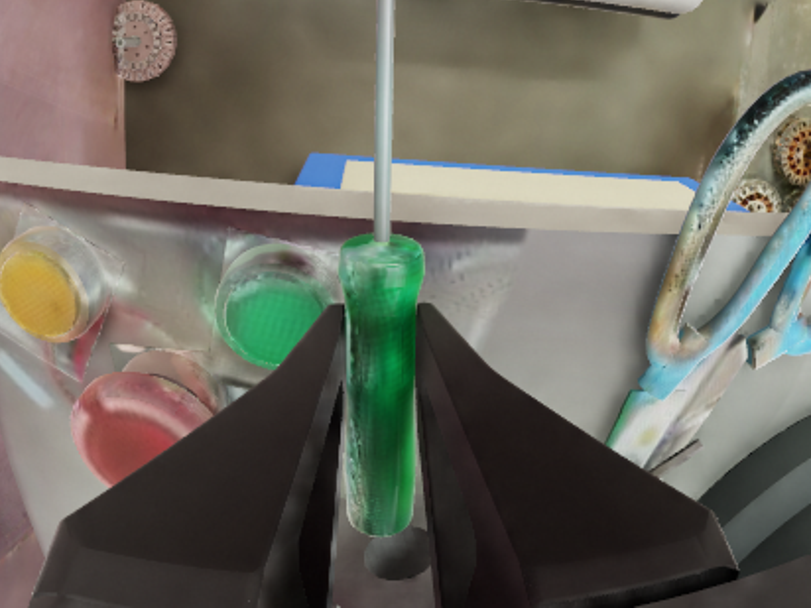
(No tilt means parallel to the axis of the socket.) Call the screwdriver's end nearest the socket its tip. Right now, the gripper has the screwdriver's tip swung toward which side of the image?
Left
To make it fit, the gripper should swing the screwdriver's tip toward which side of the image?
Right
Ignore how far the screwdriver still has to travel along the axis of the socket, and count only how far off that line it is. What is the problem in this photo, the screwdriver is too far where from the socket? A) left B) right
A
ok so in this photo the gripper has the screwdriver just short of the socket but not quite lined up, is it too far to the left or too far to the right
too far to the left
